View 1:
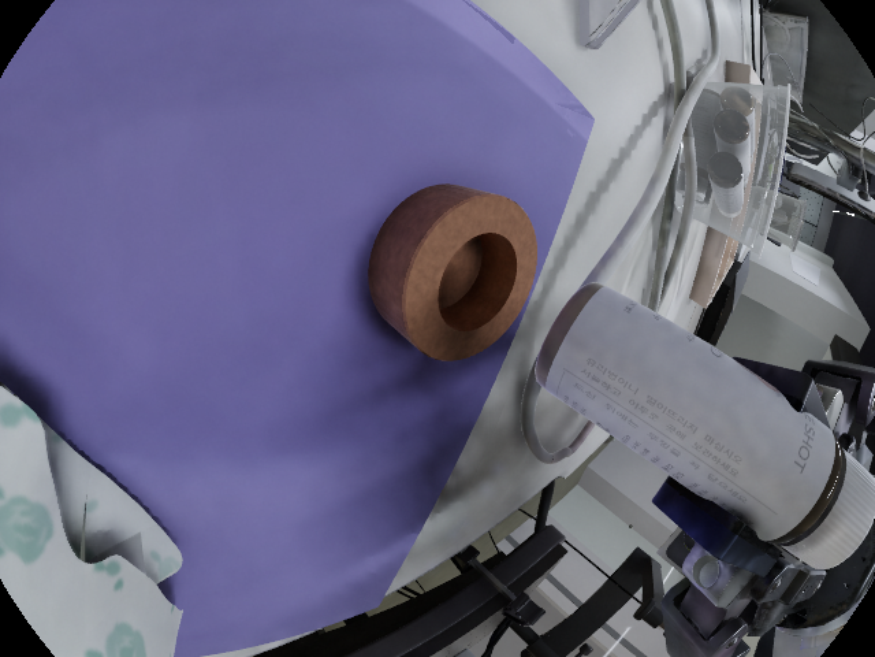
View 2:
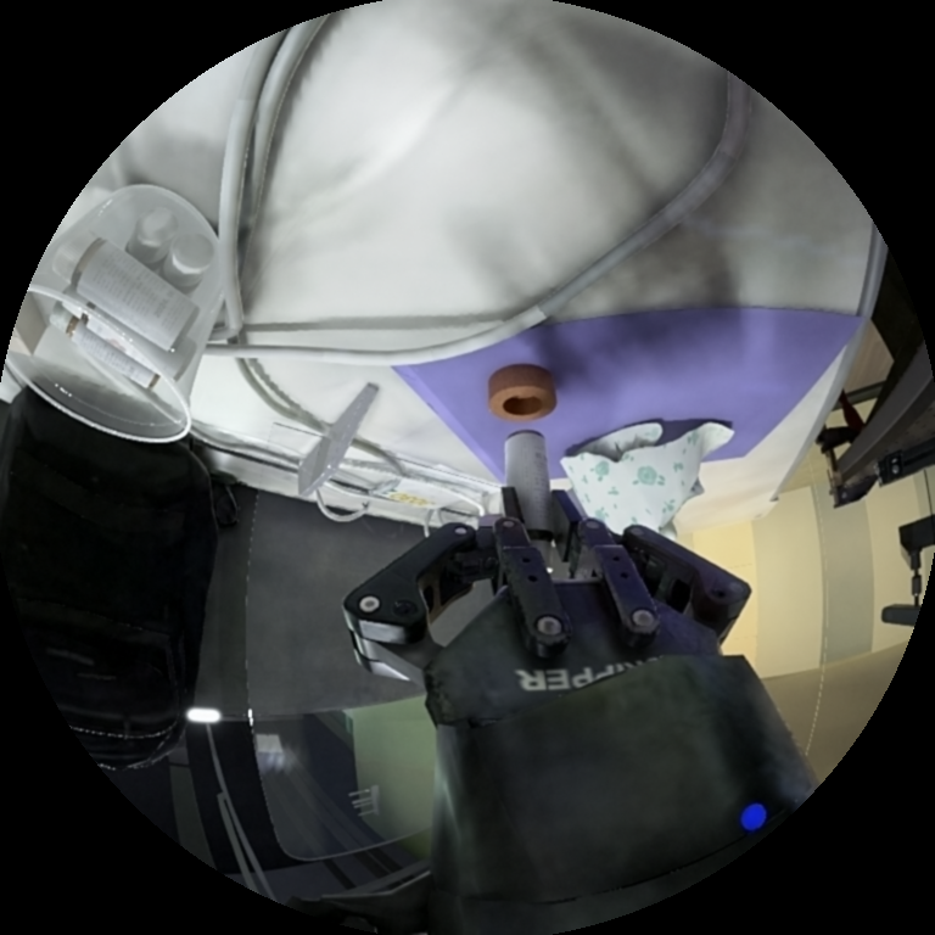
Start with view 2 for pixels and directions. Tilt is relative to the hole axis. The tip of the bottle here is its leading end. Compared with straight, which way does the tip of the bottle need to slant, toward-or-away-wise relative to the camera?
Toward the camera
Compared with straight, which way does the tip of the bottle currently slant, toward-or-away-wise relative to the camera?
Away from the camera
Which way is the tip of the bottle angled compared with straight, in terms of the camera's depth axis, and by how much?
Away from the camera, 9.0°
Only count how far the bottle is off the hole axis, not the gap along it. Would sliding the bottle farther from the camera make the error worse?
No
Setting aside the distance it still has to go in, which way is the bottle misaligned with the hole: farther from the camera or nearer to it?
Nearer
